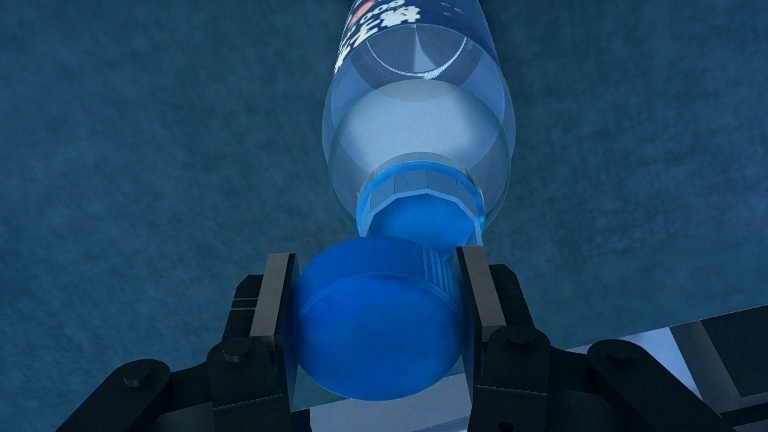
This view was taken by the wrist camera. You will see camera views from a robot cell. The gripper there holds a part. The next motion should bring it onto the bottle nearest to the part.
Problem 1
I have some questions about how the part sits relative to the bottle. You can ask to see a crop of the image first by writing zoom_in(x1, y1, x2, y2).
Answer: zoom_in(220, 90, 530, 400)
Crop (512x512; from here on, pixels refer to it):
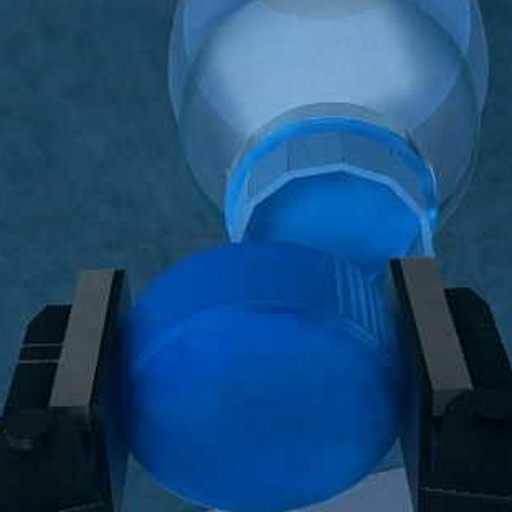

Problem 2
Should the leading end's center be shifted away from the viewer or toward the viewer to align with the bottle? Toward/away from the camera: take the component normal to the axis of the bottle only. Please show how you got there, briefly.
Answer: Leading end at (259, 348), bottle at (332, 252)
Gap along the axis ≈ 32.5 mm
Pushed straight on, it lands at (264, 231)
Its miss has a component of 20.7 px toward the viewer
Scale that way ≈ 5.03 px/mm
Offset = 20.7 / 5.03 = 4.1 mm
Answer: away

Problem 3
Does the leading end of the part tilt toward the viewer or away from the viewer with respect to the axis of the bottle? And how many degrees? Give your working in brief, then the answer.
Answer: Leading end at (259, 348)
10 mm back along its center line: (262, 395)
If it were straight, that would be at (258, 391)
The difference has a component of 4.8 px away from the viewer
At about 5.64 px/mm, that's 4.8 / 5.64 = 0.9 mm
Its rear end leans asin(0.9 / 10) = 5° that way, so its leading end points toward the viewer
Answer: 5° toward

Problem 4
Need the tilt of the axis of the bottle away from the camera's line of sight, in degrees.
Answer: 33

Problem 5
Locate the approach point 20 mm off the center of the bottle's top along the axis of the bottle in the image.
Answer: (335, 321)

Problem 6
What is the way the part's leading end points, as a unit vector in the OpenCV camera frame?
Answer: [-0.04, -0.58, 0.81]

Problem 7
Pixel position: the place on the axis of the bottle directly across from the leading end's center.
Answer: (337, 370)

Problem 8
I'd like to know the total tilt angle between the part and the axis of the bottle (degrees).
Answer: 6
